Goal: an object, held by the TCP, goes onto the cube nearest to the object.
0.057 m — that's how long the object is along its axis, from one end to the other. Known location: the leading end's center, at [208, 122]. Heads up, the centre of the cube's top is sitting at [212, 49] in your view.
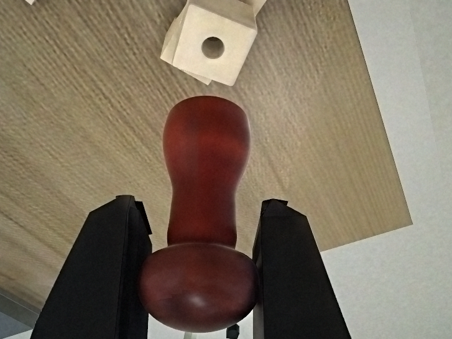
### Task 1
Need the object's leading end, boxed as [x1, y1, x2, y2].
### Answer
[166, 93, 249, 146]
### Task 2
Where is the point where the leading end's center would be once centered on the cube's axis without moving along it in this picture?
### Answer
[209, 144]
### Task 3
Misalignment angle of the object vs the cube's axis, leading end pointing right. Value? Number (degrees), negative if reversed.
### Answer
1
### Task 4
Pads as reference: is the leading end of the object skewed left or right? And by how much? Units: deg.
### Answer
Right, 2°
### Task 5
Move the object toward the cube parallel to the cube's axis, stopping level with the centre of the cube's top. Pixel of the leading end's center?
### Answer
[211, 30]
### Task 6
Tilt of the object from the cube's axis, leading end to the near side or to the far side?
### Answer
Near side
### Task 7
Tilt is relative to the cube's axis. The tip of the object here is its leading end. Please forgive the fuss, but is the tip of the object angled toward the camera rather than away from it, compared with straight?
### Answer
Yes
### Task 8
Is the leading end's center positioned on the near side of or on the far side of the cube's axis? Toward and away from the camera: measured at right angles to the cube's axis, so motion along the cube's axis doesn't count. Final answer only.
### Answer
Near side
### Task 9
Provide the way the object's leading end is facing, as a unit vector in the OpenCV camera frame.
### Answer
[0.01, -0.86, 0.51]
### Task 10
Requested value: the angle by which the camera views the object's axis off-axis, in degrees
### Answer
51°
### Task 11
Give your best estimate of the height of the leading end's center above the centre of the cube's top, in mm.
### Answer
65.5 mm
